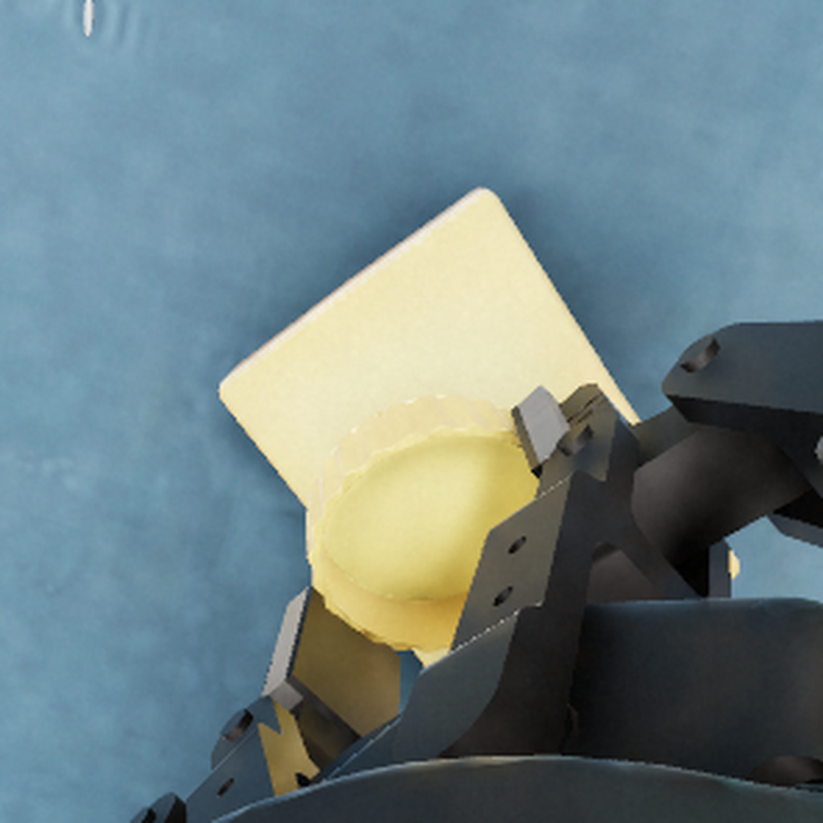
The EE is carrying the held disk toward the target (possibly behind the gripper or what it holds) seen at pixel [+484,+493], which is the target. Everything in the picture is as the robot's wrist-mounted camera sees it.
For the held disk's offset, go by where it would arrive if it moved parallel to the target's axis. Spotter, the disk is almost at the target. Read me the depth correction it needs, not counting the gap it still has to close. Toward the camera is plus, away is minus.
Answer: -8.1 mm

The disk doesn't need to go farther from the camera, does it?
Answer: Yes, it does.

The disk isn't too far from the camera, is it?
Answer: No, it isn't.

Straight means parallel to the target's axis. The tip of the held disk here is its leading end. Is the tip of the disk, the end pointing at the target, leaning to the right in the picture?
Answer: No

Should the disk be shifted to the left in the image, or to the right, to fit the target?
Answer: It should be shifted to the right.

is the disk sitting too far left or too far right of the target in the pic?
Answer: too far left

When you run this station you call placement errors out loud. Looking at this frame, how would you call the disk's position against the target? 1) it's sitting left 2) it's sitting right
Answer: 1

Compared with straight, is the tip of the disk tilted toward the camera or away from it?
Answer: The tip is tilted 16° toward the camera.

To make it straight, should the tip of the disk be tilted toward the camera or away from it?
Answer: The tip should be tilted 16° away from the camera.

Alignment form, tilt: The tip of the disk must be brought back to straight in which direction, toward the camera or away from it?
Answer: The tip must be brought back 16° away from the camera.
